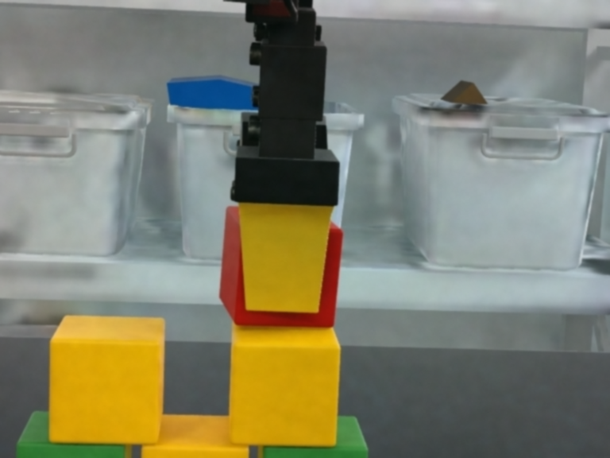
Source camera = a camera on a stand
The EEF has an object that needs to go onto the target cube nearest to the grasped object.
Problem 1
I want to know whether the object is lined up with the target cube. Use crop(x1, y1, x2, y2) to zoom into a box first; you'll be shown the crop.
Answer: crop(140, 200, 390, 450)
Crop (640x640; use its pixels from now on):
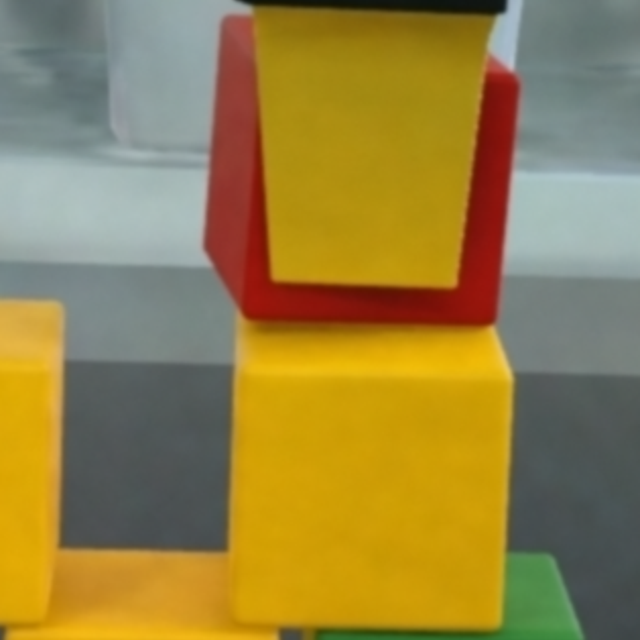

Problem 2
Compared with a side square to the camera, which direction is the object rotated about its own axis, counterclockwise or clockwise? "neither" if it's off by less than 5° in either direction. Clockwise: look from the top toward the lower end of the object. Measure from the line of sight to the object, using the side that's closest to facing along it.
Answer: Counterclockwise

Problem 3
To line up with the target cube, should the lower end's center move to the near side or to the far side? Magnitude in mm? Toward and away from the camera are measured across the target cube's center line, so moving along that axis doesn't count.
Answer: 16 mm to the near side

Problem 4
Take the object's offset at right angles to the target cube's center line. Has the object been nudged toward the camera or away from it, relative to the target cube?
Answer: Away from it

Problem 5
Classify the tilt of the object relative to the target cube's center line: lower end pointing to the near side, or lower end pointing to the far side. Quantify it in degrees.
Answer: 3° to the far side

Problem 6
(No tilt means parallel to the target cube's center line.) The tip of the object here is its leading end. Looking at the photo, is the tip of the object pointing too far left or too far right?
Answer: It's pointing too far left.

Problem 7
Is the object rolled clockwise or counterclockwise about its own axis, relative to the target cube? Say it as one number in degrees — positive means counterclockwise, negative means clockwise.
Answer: 9
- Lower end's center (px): (345, 289)
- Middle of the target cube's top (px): (370, 335)
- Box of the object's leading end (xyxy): [200, 252, 498, 329]
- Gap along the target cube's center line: 2 mm
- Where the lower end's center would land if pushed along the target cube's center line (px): (344, 303)
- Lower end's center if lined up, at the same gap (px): (370, 321)
